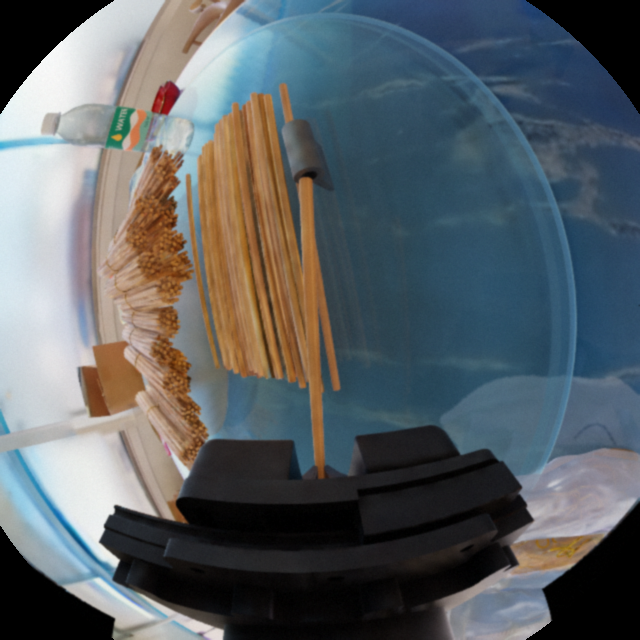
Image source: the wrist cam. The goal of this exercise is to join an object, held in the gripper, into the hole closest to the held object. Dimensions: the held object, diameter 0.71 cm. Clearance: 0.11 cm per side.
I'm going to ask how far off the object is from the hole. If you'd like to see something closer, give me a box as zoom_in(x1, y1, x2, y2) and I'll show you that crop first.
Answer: zoom_in(250, 130, 350, 230)
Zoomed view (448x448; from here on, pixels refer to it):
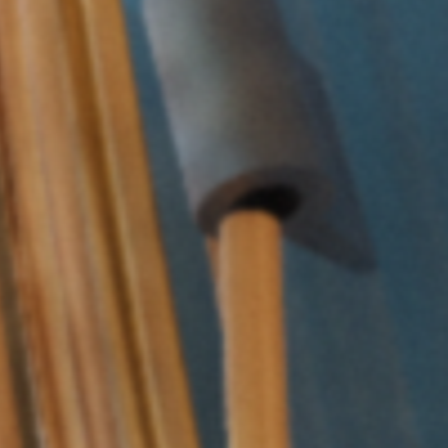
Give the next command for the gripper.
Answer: Swing the object's back end 11° to the right and 5° nearer to the camera, pivoting on its leading end. Shift the object 2.4 mm to the right and 2.7 mm further from the camera. Then push it straight in.
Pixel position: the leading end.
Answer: [249, 222]
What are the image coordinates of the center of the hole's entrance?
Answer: [265, 206]
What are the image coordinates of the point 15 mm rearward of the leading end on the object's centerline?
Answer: [254, 332]
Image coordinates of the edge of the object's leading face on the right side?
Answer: [279, 220]
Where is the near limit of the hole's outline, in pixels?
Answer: [260, 187]
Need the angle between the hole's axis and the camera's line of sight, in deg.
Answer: 57°
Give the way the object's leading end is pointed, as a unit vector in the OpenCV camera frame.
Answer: [-0.05, -1.00, -0.08]
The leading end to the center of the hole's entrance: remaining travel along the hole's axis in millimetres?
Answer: 3.4 mm
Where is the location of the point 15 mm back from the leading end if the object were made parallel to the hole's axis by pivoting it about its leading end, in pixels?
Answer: [276, 324]
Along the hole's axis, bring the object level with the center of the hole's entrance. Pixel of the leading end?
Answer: [243, 200]
